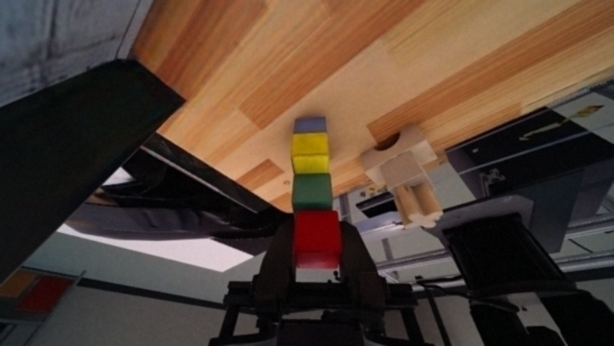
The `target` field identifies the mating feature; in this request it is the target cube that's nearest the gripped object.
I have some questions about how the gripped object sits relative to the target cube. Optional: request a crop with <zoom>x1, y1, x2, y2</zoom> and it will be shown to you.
<zoom>280, 180, 380, 280</zoom>
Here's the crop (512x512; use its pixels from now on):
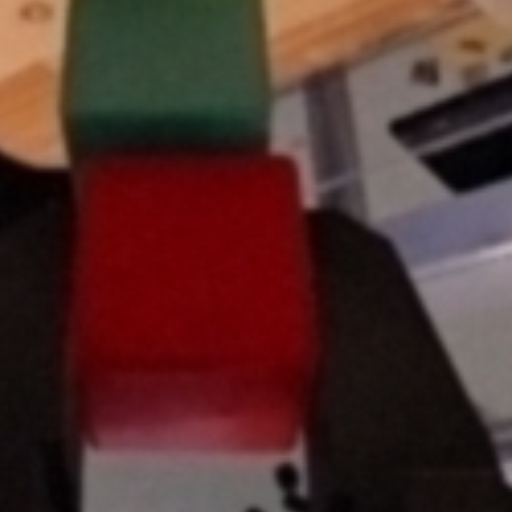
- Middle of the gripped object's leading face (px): (189, 208)
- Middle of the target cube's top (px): (168, 174)
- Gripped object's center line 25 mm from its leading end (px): (193, 381)
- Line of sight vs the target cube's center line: 59 deg
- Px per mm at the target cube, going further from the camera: 3.7
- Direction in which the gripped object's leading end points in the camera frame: [0.02, -0.71, 0.70]
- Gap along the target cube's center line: 2.6 mm
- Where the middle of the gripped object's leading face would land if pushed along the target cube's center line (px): (189, 192)
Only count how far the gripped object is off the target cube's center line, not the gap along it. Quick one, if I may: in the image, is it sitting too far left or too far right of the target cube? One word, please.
right
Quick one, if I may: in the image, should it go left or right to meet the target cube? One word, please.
left
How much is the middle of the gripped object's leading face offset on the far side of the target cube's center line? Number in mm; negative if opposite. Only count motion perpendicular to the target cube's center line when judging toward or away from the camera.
5.0
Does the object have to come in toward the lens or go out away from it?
in
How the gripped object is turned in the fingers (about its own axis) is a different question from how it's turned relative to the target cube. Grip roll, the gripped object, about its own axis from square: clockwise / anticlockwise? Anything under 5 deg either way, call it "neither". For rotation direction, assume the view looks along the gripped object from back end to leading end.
neither
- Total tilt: 1 deg
